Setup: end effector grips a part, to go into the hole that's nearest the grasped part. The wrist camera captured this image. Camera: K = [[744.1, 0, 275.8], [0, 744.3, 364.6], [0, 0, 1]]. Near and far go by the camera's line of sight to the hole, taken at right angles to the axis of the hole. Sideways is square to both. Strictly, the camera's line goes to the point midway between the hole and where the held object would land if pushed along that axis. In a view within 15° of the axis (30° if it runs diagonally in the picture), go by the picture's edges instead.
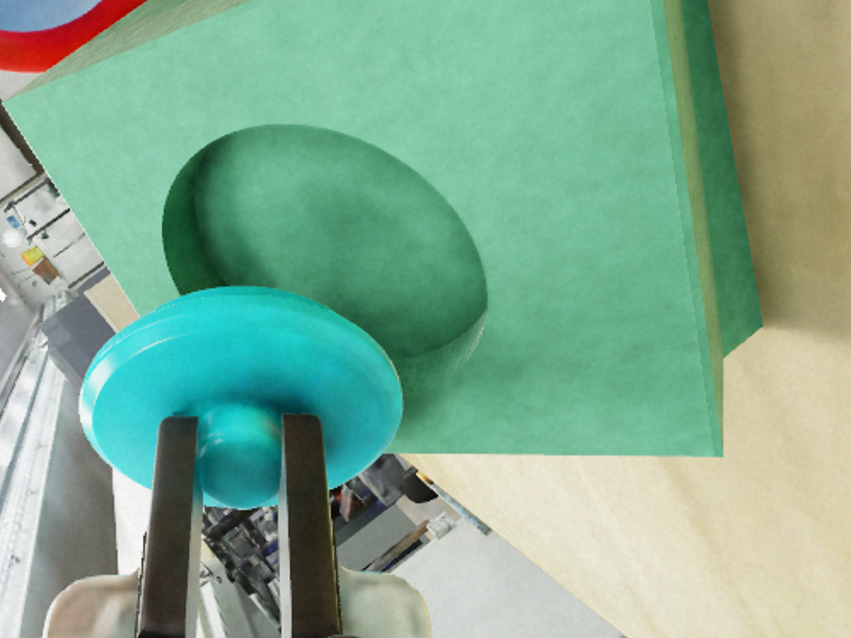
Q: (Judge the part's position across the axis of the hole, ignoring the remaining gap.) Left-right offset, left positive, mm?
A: 2 mm
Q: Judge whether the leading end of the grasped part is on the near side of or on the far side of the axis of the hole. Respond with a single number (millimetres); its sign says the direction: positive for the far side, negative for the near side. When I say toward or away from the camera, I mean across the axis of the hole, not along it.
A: +21
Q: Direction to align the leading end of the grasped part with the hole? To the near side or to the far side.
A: Near side
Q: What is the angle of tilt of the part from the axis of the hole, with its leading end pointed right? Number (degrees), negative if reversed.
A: -22
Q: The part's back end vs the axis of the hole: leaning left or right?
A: Right
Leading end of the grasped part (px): (243, 379)
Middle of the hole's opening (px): (313, 283)
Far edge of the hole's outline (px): (257, 374)
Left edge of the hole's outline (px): (166, 193)
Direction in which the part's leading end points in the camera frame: [-0.01, -0.74, 0.68]
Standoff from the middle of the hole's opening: 10 mm
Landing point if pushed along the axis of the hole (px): (264, 344)
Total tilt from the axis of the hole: 24 deg
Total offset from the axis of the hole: 21 mm
